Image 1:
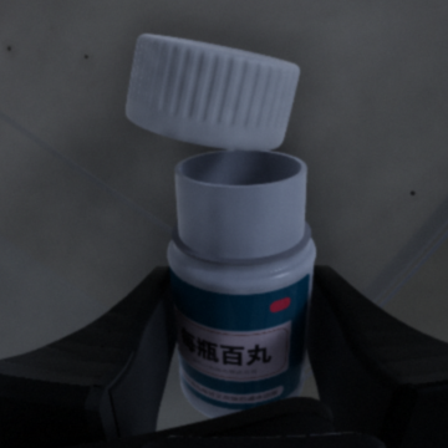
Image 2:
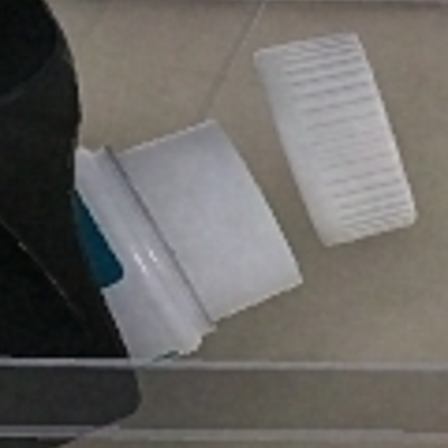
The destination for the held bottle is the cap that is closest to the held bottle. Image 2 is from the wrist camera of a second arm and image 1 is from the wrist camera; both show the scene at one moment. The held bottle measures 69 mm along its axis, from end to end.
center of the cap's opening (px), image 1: (204, 125)
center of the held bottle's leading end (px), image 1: (240, 165)
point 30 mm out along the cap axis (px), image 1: (181, 242)
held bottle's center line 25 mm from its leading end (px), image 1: (241, 259)
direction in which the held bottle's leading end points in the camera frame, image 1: [-0.02, -0.95, -0.33]
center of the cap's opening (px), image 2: (291, 152)
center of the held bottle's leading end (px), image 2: (258, 204)
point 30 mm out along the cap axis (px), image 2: (118, 193)
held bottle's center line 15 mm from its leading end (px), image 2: (173, 237)
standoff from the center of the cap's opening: 8.0 mm
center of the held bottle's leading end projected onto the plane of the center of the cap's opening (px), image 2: (303, 193)
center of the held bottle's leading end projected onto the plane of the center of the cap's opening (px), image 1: (248, 133)
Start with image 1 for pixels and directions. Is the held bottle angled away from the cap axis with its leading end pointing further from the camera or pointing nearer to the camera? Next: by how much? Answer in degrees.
0 degrees
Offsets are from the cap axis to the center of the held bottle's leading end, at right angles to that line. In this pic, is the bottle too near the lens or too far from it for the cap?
Too far
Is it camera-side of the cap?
No.
